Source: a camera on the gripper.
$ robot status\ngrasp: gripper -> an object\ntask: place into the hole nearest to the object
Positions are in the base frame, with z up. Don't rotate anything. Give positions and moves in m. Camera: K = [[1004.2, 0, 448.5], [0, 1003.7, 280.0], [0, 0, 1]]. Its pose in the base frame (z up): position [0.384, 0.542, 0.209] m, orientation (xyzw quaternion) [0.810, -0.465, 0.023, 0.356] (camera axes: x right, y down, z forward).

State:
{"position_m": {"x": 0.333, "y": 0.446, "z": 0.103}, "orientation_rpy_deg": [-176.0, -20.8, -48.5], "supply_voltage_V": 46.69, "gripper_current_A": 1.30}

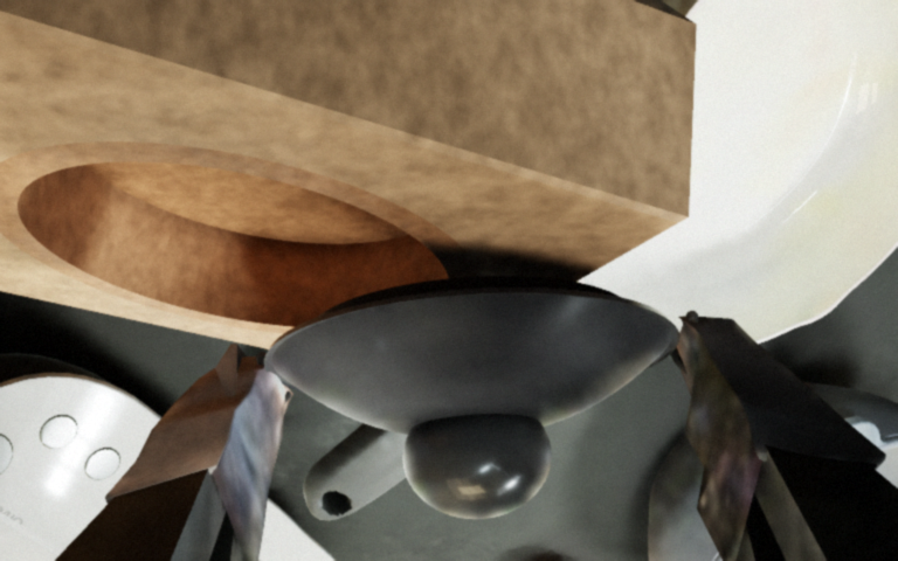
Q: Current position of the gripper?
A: {"x": 0.333, "y": 0.446, "z": 0.103}

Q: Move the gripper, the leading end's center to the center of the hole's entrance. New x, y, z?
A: {"x": 0.322, "y": 0.474, "z": 0.085}

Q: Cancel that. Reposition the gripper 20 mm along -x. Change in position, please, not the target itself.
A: {"x": -0.020, "y": 0.000, "z": 0.000}
